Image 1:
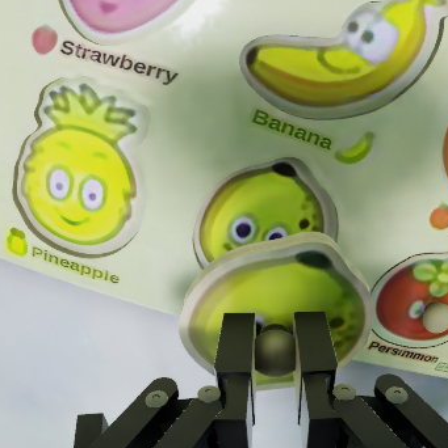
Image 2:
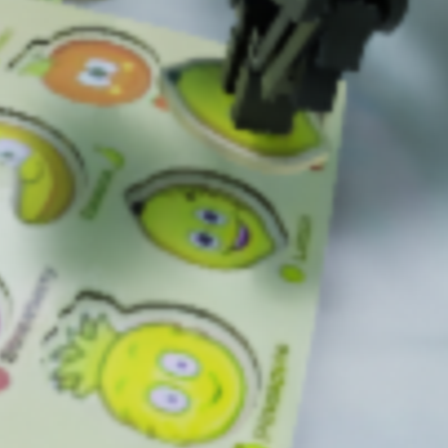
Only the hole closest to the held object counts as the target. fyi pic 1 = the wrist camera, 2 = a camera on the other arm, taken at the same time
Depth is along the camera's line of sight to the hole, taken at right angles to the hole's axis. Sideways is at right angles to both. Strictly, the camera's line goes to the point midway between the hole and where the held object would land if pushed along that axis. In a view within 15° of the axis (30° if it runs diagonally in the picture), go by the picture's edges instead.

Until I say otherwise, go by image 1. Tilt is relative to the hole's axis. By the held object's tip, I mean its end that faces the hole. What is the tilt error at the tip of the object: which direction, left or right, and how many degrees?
Right, 4°

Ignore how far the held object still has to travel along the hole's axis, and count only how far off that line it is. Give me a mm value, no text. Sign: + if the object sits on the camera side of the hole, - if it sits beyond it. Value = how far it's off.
-3.2

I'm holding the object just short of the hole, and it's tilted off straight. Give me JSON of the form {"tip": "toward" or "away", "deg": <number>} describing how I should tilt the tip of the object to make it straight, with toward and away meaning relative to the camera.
{"tip": "away", "deg": 9}

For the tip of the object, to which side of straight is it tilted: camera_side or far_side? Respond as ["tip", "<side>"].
["tip", "camera_side"]

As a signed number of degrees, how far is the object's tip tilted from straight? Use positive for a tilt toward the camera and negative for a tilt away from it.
+9°
